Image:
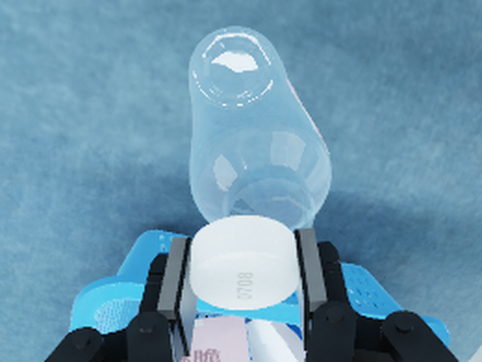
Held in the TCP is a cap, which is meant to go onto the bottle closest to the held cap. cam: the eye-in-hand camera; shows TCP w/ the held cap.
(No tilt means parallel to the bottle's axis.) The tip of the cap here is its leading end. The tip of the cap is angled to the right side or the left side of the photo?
It is angled to the right side.
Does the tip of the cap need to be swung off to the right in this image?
No.
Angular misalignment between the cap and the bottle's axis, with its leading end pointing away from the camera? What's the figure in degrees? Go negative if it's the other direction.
-15
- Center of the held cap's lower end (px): (243, 245)
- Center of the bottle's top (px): (273, 230)
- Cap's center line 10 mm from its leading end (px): (244, 269)
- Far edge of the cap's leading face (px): (251, 271)
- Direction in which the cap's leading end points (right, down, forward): [0.06, -0.69, 0.72]
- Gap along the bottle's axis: 7 mm
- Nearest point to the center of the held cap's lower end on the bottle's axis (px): (276, 243)
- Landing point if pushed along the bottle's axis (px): (241, 231)
